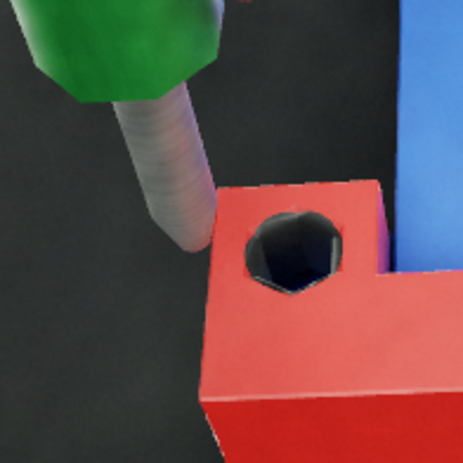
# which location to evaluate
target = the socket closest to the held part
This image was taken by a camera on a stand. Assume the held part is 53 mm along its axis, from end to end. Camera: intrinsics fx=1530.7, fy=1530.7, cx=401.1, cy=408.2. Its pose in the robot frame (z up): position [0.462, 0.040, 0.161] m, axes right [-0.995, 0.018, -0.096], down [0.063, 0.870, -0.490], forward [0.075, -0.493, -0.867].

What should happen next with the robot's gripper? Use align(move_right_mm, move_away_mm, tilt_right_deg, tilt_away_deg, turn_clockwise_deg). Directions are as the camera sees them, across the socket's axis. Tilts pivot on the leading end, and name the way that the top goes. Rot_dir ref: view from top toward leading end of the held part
align(8.4, 0.6, -2, -3, 0)

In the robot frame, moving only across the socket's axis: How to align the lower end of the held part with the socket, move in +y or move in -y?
-y

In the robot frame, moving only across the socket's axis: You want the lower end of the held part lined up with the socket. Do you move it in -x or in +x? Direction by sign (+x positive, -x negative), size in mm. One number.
-7.9

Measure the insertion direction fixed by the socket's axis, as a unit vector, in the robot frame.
[0.00, 0.00, -1.00]

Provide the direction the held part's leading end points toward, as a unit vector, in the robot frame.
[0.01, 0.07, -1.00]
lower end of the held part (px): (195, 240)
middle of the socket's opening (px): (294, 249)
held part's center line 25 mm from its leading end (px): (130, 33)
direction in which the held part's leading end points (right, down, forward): [0.09, 0.55, 0.83]
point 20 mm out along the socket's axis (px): (256, 110)
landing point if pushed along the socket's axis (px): (209, 281)
